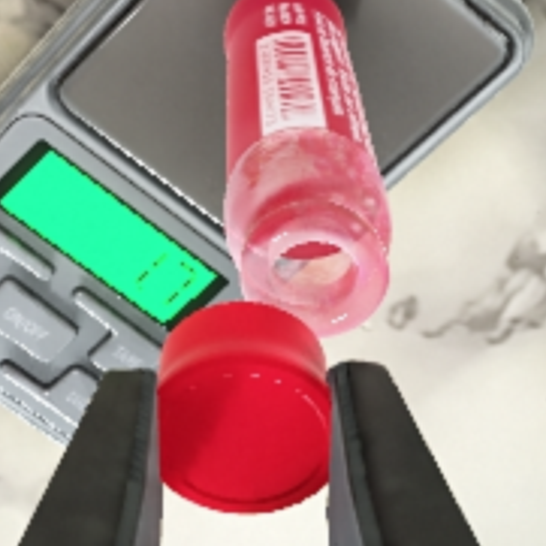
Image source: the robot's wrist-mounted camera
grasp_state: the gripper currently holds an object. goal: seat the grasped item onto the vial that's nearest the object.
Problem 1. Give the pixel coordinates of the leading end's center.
(242, 366)
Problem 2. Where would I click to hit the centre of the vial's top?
(315, 282)
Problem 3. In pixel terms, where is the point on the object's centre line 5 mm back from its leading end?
(243, 406)
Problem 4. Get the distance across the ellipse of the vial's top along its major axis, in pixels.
151
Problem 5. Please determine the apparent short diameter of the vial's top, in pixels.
123
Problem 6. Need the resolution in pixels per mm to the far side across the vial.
7.9
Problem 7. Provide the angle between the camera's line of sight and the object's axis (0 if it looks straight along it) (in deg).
42.9
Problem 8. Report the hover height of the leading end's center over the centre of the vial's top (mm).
10
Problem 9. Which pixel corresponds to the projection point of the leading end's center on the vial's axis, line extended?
(323, 350)
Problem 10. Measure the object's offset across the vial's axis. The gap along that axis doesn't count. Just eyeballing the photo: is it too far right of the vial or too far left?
It's too far left.
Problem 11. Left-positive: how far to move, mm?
-8 mm
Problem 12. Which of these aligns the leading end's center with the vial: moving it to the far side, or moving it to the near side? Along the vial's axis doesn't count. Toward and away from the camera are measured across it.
Near side
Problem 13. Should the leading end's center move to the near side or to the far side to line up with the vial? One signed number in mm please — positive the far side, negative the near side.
-1
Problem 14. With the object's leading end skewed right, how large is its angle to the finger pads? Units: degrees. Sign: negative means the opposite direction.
0.5
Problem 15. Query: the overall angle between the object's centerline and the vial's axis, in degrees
0.6
